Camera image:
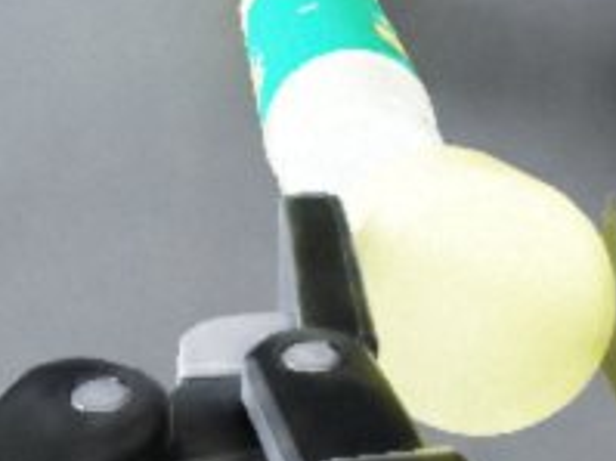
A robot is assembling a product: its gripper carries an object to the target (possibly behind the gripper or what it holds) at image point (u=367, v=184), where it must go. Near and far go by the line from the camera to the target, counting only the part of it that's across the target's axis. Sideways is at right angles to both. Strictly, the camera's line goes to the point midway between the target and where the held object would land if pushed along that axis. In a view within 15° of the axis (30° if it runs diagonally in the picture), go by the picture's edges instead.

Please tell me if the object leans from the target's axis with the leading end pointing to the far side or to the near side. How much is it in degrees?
Far side, 14 degrees
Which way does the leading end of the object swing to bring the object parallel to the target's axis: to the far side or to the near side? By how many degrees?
Near side, 14 degrees
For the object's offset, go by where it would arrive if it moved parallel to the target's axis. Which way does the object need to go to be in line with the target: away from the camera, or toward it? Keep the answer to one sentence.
It needs to go away from the camera.
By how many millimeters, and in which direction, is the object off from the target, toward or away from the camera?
2.4 mm toward the camera
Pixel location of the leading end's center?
x=440, y=262
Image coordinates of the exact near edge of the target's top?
x=340, y=115
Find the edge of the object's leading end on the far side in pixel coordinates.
x=483, y=367
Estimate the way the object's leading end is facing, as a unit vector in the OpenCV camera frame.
[-0.02, -0.11, 0.99]
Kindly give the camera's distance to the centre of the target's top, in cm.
23.1 cm
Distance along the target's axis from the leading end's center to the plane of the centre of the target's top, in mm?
39.1 mm
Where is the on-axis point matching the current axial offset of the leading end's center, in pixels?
x=405, y=292
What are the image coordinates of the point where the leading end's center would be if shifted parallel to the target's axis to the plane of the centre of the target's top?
x=397, y=159
